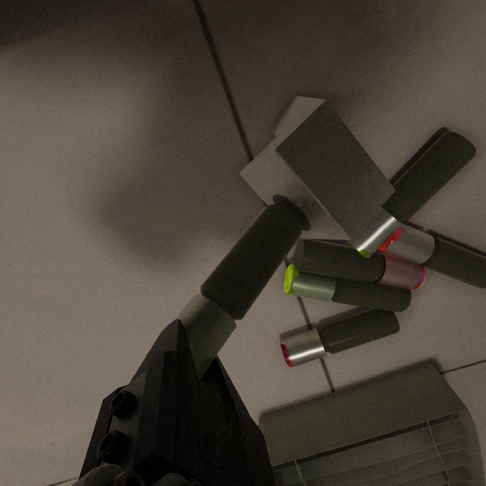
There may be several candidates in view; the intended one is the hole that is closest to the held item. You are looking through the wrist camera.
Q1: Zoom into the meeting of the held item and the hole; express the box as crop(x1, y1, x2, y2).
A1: crop(80, 160, 320, 400)
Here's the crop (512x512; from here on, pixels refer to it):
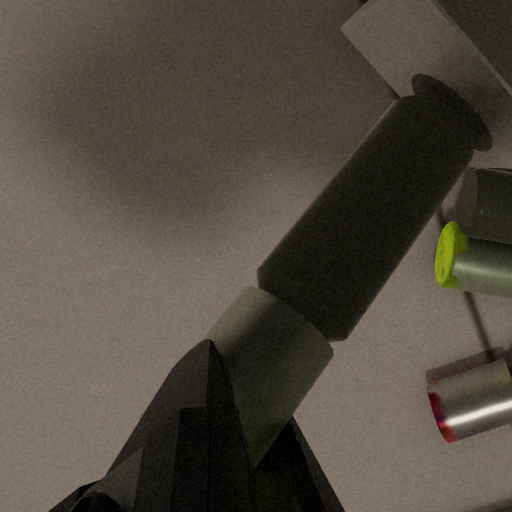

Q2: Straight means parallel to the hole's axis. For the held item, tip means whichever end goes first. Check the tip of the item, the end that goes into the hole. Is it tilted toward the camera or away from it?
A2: Away from it

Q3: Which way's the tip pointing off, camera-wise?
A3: Away from the camera.

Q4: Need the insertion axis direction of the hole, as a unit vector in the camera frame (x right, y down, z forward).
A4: [0.69, -0.70, 0.18]

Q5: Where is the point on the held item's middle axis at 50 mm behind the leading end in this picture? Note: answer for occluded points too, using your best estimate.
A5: [290, 319]

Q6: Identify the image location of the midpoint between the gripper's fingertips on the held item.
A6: [232, 380]

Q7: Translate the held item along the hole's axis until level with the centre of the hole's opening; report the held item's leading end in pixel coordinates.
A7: [447, 114]

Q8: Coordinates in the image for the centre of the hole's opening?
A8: [450, 113]

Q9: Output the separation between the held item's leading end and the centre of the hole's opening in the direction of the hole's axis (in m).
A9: 0.0039 m

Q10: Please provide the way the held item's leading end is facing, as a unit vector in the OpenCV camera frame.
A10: [0.56, -0.70, 0.44]

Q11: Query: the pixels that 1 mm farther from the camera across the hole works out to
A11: 1.7

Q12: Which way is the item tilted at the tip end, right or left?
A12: Left

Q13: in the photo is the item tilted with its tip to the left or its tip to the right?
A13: left

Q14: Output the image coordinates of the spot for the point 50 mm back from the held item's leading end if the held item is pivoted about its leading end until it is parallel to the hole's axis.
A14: [262, 306]

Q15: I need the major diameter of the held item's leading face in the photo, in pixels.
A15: 93 px

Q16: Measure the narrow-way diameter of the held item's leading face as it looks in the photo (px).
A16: 52 px

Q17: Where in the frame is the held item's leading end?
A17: [435, 127]

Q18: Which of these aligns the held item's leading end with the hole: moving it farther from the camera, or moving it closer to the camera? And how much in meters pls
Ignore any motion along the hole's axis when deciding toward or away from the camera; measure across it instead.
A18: closer, 0.0016 m

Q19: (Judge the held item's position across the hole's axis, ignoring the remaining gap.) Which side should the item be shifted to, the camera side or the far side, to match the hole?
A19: The camera side, 1.6 mm.
